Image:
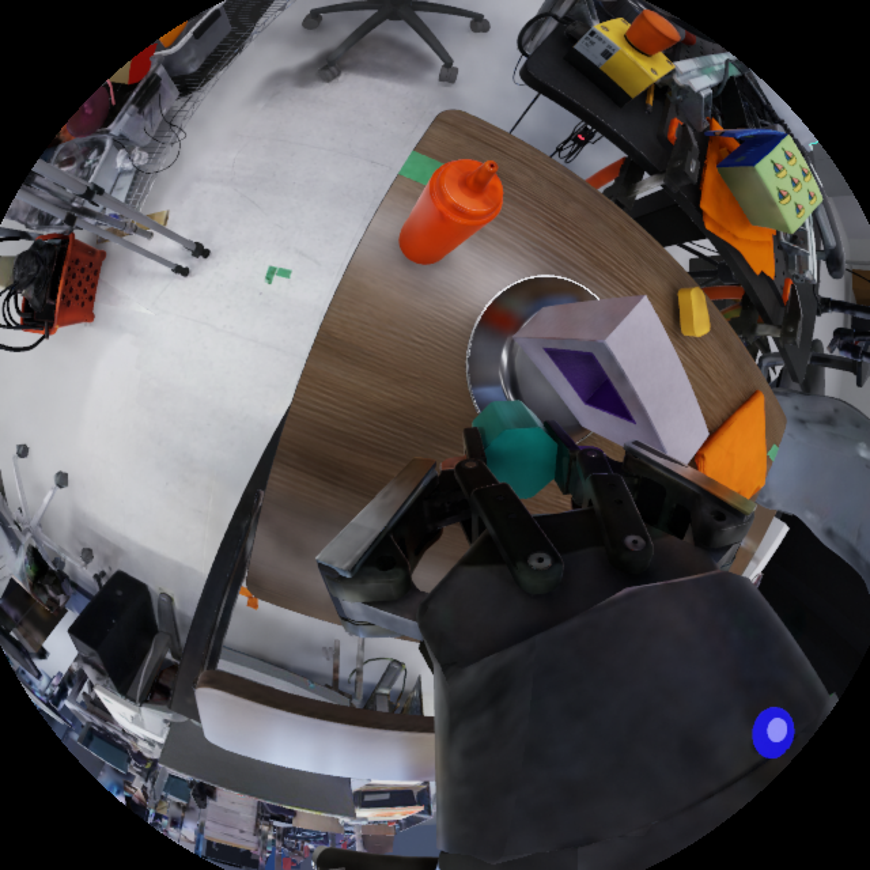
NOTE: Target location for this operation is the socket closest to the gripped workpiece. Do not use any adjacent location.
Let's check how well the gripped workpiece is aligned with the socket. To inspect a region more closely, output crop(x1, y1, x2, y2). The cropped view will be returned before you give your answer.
crop(450, 280, 660, 490)
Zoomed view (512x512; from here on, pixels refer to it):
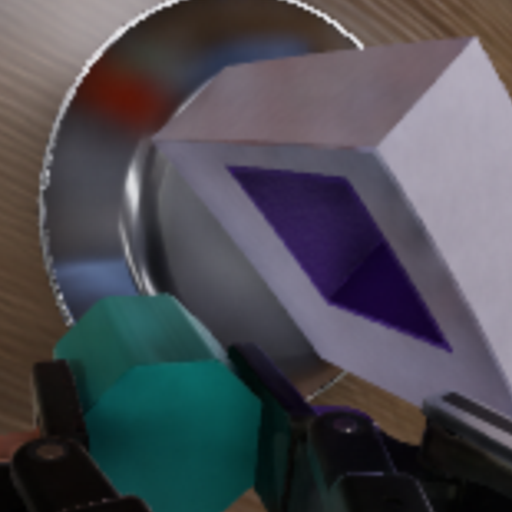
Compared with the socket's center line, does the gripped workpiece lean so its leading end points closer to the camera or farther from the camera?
closer
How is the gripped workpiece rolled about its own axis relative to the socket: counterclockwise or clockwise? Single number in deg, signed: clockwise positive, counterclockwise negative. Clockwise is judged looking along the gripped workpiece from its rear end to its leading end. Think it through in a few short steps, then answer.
Across its leading end, its midline runs from [187, 317] to [242, 372]
Matched to the socket, that would run from [187, 318] to [242, 372]
So it's rolled about 2° counterclockwise
Final answer: -2
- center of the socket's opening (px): [335, 251]
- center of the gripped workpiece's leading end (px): [215, 345]
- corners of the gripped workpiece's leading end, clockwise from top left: [165, 288], [217, 339], [273, 414], [214, 354]
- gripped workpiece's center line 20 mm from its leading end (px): [147, 412]
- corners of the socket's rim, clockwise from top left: [232, 171], [345, 184], [444, 345], [327, 299]
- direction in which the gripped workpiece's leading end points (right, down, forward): [0.66, -0.69, -0.30]
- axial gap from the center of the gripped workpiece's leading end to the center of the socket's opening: 32.3 mm
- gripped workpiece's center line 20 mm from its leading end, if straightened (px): [147, 414]
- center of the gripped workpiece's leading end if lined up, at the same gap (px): [231, 360]
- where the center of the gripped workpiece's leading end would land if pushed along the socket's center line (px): [318, 239]
